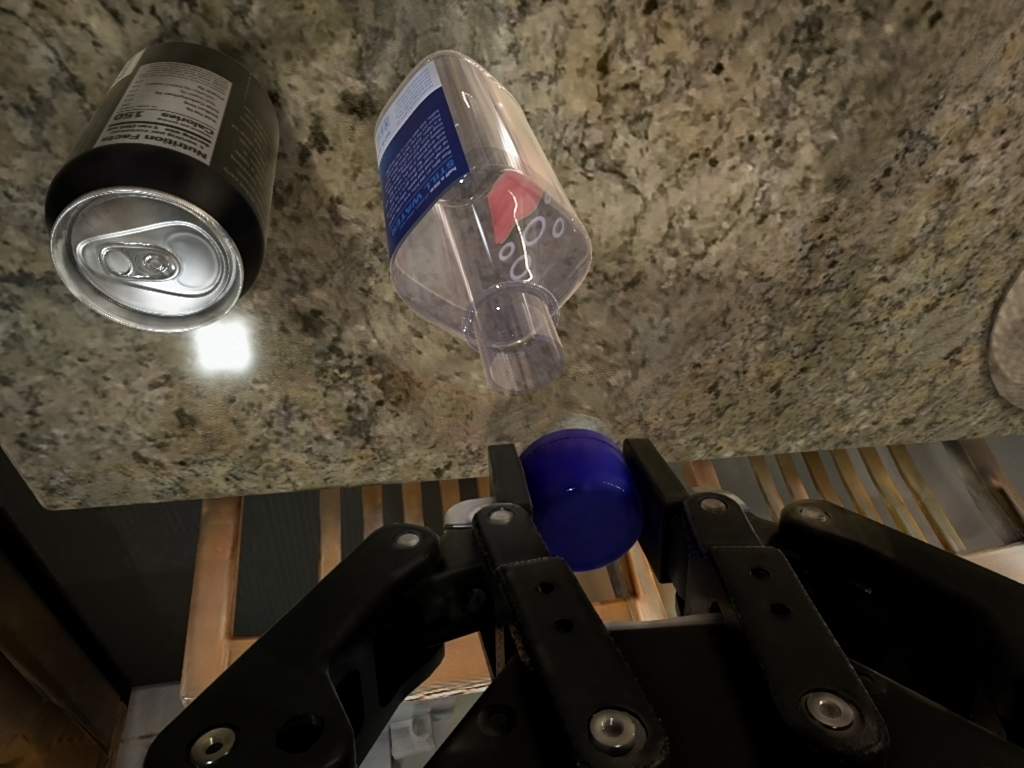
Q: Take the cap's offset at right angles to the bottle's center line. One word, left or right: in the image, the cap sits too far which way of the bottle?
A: right
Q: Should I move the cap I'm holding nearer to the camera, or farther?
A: I should move it nearer.
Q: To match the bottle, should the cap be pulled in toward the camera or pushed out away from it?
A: Pulled in
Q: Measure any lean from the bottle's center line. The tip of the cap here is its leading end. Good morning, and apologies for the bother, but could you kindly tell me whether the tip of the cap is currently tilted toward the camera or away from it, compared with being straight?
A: Away
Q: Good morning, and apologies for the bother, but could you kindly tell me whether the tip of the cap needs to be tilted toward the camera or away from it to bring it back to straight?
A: Toward
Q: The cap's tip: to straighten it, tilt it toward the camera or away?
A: Toward, by 16°.
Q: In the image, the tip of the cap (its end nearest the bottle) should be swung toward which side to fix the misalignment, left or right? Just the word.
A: left
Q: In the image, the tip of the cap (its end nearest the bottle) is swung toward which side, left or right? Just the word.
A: right
